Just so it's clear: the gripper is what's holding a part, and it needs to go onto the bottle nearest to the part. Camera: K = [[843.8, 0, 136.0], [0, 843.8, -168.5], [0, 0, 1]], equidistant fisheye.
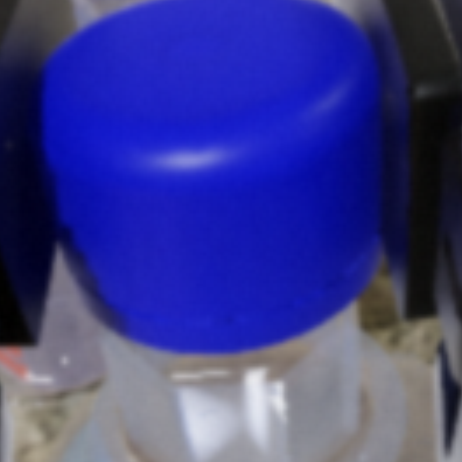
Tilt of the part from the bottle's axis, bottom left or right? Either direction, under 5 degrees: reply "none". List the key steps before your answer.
Bottom at (226, 239)
20 mm back along its center line: (197, 54)
If it were straight, that would be at (200, 60)
The difference has a component of 2.4 px left
At about 12.57 px/mm, that's 2.4 / 12.57 = 0.2 mm
Its back end leans asin(0.2 / 20) = 1° that way, so its bottom points right
=> none
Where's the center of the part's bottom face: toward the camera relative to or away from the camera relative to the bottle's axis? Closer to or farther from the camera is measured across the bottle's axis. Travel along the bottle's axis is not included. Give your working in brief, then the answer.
Bottom at (226, 239), bottle at (228, 298)
Gap along the axis ≈ 2.8 mm
Pushed straight on, it lands at (229, 260)
Its miss has a component of 37.7 px away from the camera
Scale that way ≈ 7.68 px/mm
Offset = 37.7 / 7.68 = 4.9 mm
=> away
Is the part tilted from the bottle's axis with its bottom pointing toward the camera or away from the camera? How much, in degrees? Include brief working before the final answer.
If it were straight, the part would be seen about 46° from end-on
It's seen about 49° from end-on
Its back end leans 49 - 46 = 3° away from the camera, so its bottom points toward the camera
=> toward, 3 degrees
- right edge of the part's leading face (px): (382, 210)
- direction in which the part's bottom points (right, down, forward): [0.16, 0.96, 0.22]
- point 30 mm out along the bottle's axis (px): (186, 12)
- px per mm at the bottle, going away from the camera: 8.0
